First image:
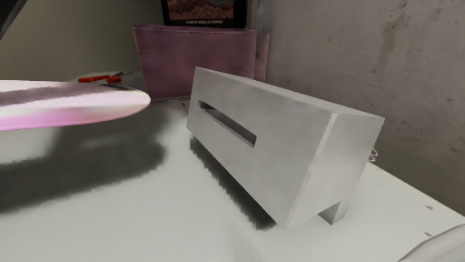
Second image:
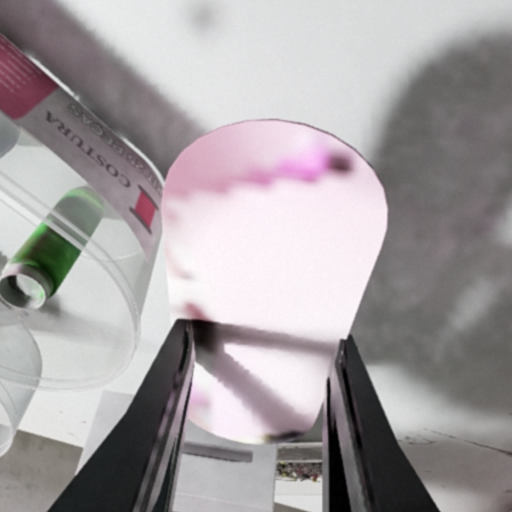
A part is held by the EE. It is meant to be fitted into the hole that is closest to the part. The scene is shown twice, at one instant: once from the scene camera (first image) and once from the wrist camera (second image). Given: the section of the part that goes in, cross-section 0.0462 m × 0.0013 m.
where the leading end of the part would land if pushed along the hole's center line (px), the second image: [236, 461]
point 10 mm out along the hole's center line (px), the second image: [193, 441]
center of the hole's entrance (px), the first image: [219, 117]
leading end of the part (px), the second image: [240, 440]
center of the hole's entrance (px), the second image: [194, 448]
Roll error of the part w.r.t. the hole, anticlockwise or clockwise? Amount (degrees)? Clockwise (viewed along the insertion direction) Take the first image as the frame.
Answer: 2 degrees clockwise
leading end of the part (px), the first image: [149, 96]
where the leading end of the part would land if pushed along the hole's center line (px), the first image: [202, 101]
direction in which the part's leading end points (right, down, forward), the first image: [0.81, -0.13, 0.57]
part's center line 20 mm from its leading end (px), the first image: [92, 97]
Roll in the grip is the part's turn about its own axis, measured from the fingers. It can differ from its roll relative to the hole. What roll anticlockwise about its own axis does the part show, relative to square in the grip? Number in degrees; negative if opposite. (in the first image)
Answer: -3
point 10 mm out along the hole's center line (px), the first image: [200, 117]
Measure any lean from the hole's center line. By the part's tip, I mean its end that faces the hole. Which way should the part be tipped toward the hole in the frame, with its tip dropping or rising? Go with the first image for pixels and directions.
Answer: dropping
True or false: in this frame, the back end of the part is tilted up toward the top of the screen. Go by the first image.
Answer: False
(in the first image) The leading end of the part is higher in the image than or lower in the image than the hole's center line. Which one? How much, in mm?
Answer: 7.3 mm higher
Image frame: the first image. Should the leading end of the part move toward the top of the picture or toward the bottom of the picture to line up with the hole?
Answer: down
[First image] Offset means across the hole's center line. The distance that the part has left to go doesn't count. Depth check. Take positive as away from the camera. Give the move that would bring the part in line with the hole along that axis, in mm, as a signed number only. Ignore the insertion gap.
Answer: -17.5
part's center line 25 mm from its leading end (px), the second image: [244, 408]
